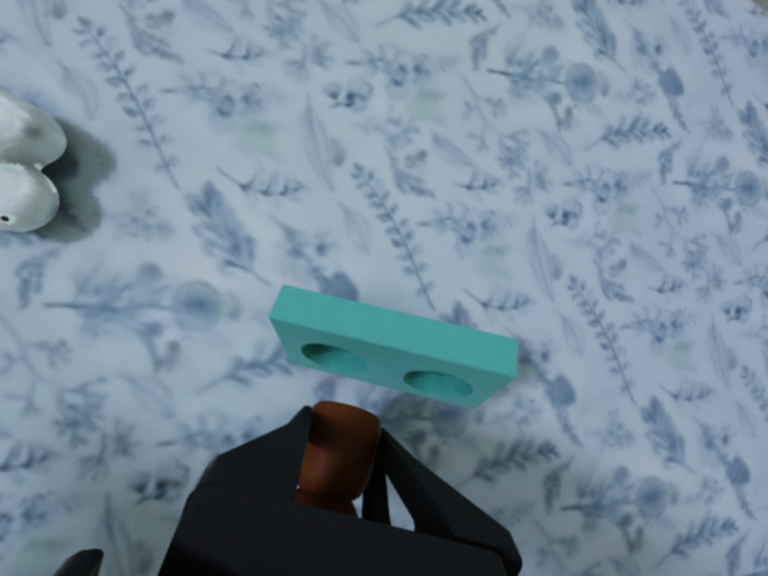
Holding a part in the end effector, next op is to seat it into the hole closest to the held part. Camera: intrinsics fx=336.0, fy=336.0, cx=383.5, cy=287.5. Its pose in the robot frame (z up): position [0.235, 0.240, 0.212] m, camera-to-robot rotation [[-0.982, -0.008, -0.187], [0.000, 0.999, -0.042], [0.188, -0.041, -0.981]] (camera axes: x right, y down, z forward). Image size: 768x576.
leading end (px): [348, 411]
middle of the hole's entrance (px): [334, 359]
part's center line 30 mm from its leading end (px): [327, 488]
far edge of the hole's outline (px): [332, 369]
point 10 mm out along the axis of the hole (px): [327, 379]
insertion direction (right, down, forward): [0.22, -0.82, 0.53]
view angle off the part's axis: 79°
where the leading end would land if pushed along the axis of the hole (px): [360, 366]
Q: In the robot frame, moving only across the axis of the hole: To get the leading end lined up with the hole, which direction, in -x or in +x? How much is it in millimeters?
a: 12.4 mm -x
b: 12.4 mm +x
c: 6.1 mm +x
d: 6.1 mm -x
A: b
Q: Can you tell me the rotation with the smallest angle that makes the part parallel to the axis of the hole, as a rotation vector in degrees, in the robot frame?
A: [0, 0, 0]
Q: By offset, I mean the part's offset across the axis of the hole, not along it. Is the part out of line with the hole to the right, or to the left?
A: right
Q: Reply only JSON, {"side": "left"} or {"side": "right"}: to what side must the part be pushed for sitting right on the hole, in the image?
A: {"side": "left"}
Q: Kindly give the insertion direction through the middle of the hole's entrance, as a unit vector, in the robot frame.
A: [-0.31, -0.84, -0.45]
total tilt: 0°
